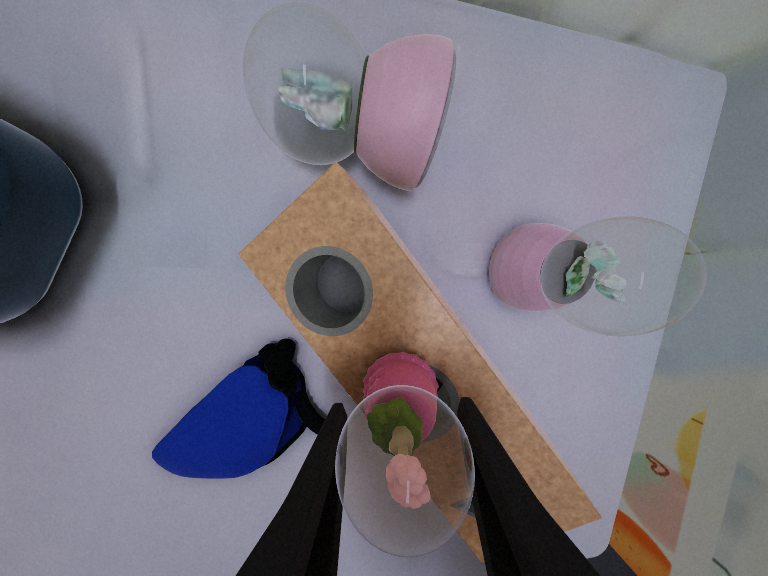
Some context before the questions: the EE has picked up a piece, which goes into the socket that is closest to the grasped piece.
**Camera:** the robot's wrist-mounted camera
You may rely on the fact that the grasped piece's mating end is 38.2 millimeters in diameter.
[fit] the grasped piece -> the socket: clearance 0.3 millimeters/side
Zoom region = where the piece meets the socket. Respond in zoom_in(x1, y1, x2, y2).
zoom_in(260, 256, 580, 576)
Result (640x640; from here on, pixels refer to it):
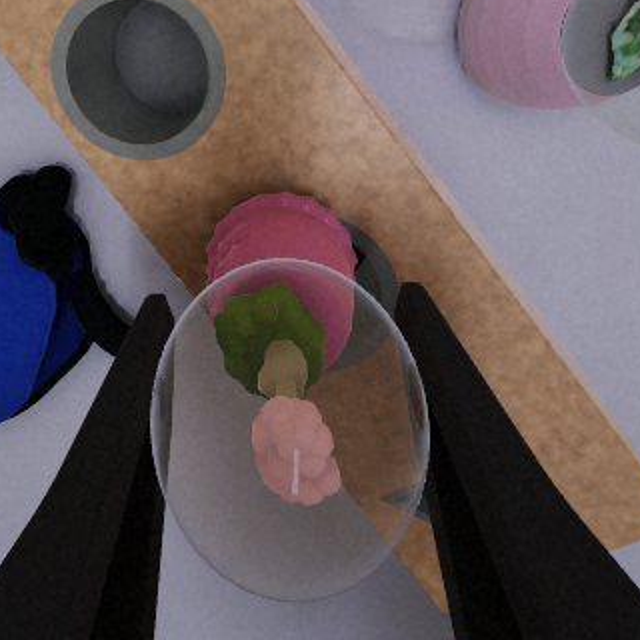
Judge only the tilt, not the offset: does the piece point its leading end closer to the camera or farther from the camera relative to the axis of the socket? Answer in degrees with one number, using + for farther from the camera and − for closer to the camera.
1
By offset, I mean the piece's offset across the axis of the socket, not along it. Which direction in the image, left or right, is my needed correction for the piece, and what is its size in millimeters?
Right, 7.7 mm
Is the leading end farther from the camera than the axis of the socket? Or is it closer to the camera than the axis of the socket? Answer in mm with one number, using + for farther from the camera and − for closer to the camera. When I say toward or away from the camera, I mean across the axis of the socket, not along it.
-11.8
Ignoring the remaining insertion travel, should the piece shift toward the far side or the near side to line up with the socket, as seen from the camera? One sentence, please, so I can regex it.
It should shift toward the far side.
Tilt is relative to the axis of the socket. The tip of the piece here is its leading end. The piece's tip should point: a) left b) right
b
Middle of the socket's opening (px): (307, 294)
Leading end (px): (280, 258)
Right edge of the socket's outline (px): (381, 305)
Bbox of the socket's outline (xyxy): [235, 226, 381, 358]
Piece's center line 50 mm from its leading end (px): (288, 441)
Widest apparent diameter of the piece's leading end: 146 px
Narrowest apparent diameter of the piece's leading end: 133 px
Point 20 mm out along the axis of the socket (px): (304, 350)
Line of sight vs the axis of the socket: 35°
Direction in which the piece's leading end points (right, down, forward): [0.04, -0.17, 0.99]
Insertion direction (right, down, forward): [0.15, -0.17, 0.97]
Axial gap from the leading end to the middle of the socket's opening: 4.1 mm
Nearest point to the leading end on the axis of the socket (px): (306, 304)
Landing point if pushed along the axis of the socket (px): (282, 249)
